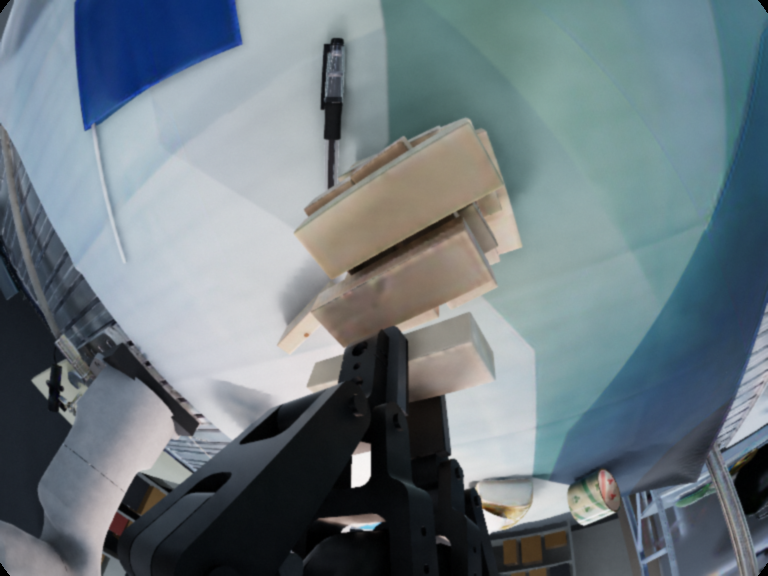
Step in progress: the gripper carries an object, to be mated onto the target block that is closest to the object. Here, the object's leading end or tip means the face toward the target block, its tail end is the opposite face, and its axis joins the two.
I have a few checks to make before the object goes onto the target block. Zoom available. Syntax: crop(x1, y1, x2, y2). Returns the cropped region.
crop(240, 160, 590, 510)
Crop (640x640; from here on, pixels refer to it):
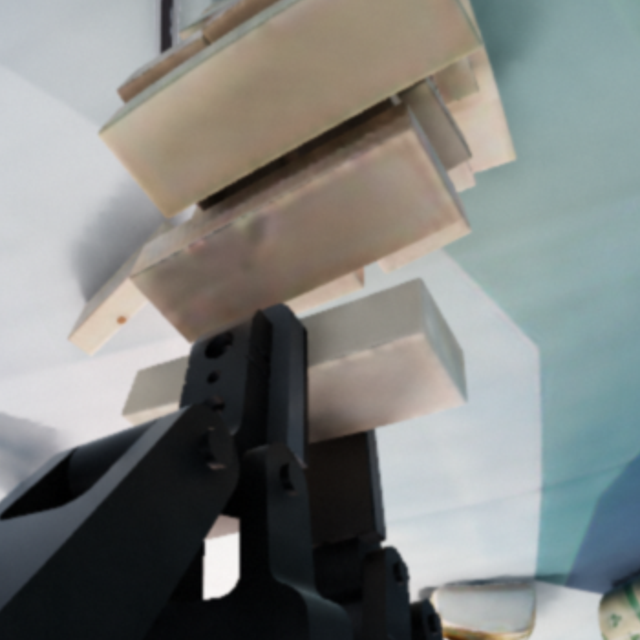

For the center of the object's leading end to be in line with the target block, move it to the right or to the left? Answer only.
Left

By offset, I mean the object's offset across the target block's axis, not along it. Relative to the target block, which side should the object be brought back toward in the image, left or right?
Left

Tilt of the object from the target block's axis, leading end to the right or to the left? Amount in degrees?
Right, 1.6°

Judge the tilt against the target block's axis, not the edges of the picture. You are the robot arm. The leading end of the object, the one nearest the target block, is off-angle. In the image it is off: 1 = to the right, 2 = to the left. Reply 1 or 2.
1

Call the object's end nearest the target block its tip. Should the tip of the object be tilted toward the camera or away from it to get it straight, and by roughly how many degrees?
Away from the camera, 4.5°

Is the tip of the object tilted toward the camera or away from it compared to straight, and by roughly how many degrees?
Toward the camera, 4.5°

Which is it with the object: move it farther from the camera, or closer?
Move it closer to the camera, 23 mm.

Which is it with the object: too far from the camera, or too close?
Too far from the camera, 23 mm.

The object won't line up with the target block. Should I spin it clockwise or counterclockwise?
Spin it 2.4° counterclockwise.

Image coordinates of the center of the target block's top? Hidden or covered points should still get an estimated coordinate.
(285, 252)

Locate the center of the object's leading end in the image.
(289, 364)

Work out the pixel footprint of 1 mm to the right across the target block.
4.6

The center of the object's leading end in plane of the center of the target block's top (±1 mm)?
No

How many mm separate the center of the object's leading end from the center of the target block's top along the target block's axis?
11 mm

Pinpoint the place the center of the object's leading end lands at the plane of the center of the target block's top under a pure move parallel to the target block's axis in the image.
(293, 332)
